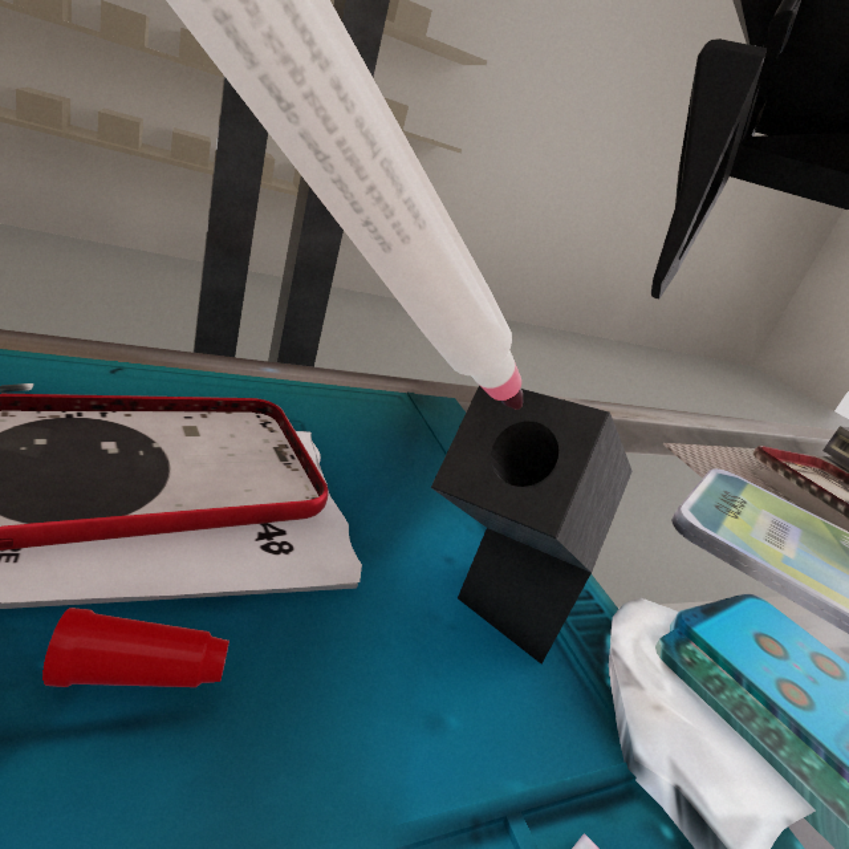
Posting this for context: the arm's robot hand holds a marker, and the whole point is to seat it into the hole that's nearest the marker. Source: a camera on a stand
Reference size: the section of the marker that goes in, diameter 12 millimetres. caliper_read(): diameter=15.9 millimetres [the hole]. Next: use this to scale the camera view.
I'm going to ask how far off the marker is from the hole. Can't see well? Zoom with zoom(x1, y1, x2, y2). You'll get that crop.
zoom(470, 290, 720, 540)
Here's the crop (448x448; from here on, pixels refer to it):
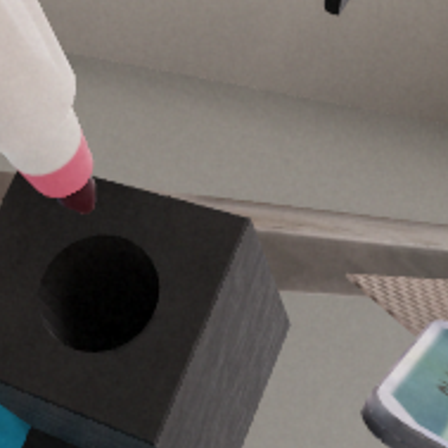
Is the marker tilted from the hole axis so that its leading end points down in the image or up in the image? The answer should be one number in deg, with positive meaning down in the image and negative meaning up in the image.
4
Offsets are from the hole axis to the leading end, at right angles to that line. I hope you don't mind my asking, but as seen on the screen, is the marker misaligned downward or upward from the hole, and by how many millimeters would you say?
Upward, 1.6 mm
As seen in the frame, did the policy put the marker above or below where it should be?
Above
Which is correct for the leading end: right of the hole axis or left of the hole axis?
Right
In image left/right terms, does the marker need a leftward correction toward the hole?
Yes
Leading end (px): (87, 208)
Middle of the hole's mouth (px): (97, 292)
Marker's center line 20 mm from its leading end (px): (22, 109)
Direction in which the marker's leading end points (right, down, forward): [0.44, 0.44, 0.78]
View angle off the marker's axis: 34°
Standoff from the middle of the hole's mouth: 20.5 mm
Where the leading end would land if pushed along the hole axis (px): (133, 274)
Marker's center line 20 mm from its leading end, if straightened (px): (27, 120)
